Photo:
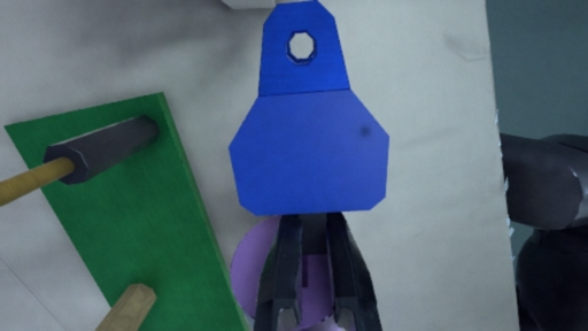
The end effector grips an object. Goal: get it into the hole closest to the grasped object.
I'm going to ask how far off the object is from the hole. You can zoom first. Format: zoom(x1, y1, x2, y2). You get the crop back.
zoom(180, 20, 460, 300)
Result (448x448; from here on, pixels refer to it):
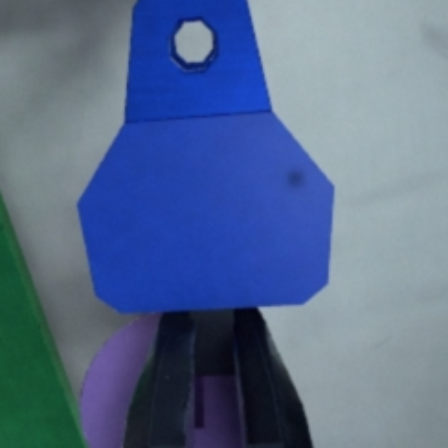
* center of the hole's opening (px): (178, 385)
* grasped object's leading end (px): (214, 348)
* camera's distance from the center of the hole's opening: 14.4 cm
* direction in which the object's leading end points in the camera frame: [0.09, 0.90, 0.43]
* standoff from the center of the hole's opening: 6.8 mm
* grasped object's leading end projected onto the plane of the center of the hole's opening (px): (215, 360)
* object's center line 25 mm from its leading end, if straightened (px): (210, 296)
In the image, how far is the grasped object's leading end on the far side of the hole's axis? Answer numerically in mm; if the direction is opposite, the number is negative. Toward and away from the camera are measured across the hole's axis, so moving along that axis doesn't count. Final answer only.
6.9
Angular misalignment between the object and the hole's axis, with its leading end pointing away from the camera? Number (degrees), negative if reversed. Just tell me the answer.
-16
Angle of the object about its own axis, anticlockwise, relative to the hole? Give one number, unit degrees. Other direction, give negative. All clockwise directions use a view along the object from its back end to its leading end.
0
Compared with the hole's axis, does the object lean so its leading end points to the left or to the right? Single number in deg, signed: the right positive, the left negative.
-1
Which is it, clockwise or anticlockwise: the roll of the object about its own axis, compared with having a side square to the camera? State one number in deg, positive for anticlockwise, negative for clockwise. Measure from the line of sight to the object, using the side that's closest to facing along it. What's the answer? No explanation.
-1
